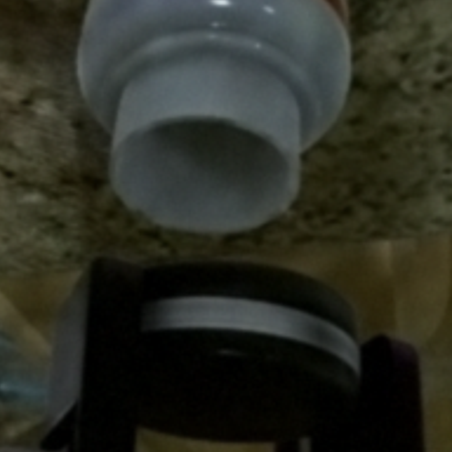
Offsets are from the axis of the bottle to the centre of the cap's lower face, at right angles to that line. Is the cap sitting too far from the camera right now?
Yes

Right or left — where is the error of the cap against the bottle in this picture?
Right

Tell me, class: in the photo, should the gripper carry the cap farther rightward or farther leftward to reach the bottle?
It should carry it farther leftward.

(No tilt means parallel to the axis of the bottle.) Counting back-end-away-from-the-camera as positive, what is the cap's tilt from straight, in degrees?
3.6 degrees
